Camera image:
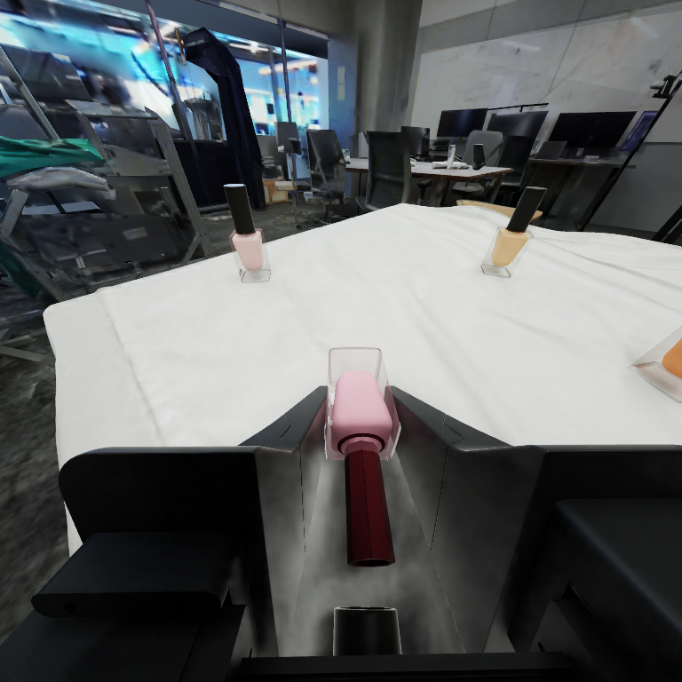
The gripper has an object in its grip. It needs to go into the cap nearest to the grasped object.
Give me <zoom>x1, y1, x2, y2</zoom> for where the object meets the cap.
<zoom>240, 380, 520, 660</zoom>
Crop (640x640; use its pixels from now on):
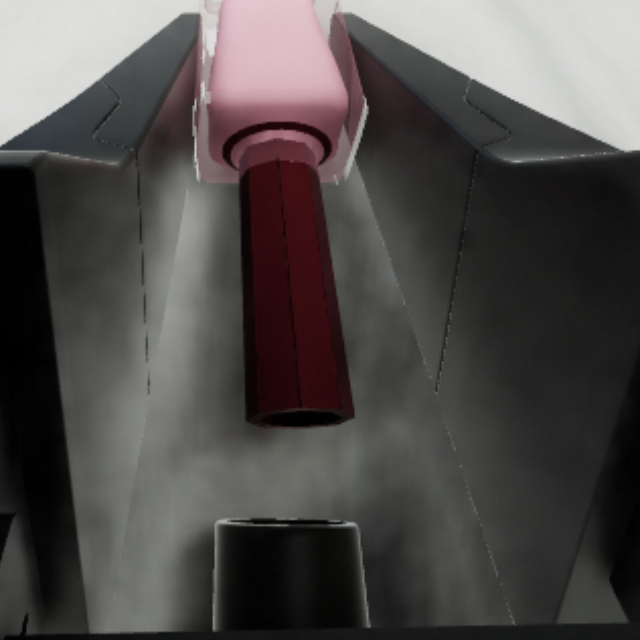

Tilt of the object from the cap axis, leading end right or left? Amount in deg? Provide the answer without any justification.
Right, 2 degrees

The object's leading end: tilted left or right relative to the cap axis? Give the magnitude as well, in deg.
Right, 2 degrees

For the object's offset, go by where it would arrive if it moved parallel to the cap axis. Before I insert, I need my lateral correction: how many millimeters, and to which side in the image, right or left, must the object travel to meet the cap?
2.3 mm, left

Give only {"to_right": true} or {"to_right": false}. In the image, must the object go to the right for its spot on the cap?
{"to_right": false}

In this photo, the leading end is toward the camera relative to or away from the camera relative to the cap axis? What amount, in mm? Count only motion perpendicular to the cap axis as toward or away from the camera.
Unclear from this view: somewhere between 22.0 mm toward and 2.0 mm toward. I'd look again from closer, or from another side.

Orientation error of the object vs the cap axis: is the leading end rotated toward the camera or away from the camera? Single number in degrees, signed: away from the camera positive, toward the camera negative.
-4
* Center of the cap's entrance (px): (286, 522)
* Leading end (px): (300, 419)
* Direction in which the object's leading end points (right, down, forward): [0.02, 0.60, -0.80]

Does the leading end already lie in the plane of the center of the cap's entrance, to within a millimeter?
No
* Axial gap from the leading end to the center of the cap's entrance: 8.1 mm
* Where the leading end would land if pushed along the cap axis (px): (307, 527)
